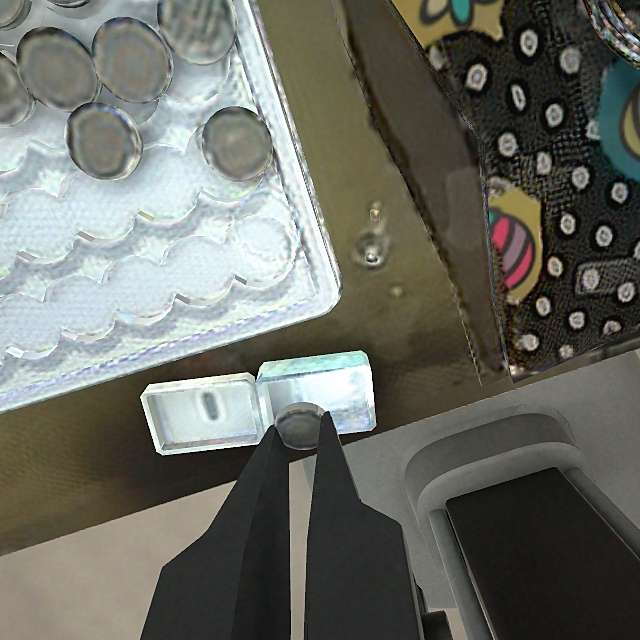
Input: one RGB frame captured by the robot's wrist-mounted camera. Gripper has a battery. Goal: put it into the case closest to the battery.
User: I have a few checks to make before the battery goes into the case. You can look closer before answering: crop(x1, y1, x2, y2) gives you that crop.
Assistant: crop(190, 260, 410, 480)
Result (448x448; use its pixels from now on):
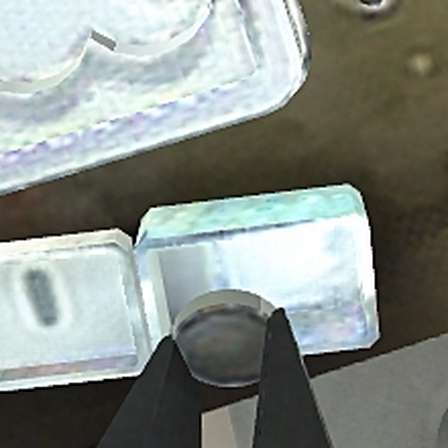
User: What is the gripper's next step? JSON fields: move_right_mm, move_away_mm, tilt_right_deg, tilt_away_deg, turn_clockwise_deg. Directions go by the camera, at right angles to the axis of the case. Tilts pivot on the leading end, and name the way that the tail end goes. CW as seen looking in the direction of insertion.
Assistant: {"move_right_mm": 3.2, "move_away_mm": 4.0, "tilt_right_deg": 0, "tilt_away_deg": -12, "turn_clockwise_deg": 0}
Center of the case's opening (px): [259, 294]
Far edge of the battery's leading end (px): [230, 366]
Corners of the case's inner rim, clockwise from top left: [144, 249], [357, 223], [369, 338], [166, 362]
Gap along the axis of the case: 13 mm
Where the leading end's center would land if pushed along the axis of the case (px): [232, 264]
